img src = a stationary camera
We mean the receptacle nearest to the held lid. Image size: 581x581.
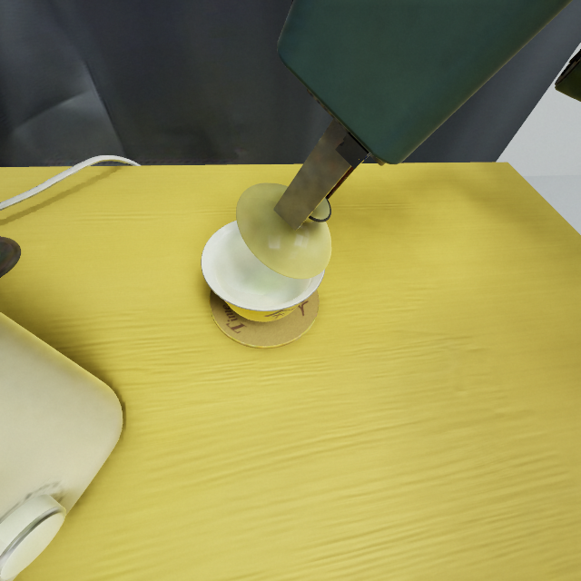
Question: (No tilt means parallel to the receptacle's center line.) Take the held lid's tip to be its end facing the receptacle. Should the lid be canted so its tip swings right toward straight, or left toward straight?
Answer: Right
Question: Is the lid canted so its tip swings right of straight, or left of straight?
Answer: Left
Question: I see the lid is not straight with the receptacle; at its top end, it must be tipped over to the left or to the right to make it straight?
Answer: It must be tipped to the left.
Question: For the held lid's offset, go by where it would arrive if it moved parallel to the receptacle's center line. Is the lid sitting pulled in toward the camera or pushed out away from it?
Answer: Pushed out away from the camera, 6.5 mm.
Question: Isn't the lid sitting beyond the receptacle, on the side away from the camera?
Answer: Yes
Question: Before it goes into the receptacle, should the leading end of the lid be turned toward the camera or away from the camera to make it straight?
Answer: toward
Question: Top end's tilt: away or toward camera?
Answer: toward
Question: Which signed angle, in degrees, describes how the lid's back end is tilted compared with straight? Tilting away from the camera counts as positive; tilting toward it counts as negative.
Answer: -6.9°
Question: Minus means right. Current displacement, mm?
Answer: -14.4 mm
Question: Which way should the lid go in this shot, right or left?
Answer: It should go left.
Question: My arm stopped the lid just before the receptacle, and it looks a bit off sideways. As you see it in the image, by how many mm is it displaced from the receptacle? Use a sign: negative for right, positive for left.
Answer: -14.4 mm
